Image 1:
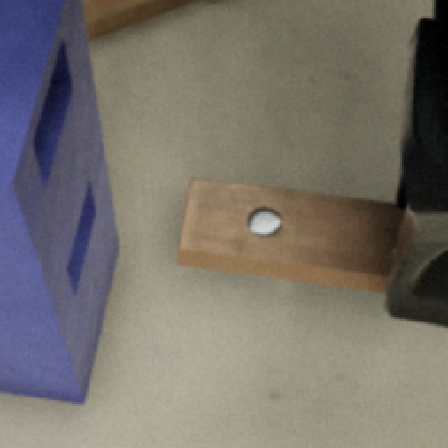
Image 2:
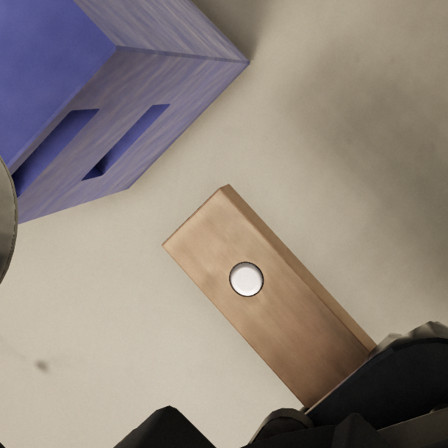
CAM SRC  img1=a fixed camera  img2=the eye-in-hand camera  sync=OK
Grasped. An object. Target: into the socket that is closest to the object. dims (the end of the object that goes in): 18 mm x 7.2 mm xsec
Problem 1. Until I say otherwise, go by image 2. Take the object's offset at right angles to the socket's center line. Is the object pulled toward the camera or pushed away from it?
pulled

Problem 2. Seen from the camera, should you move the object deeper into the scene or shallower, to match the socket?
Deeper

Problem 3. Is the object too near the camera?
Yes
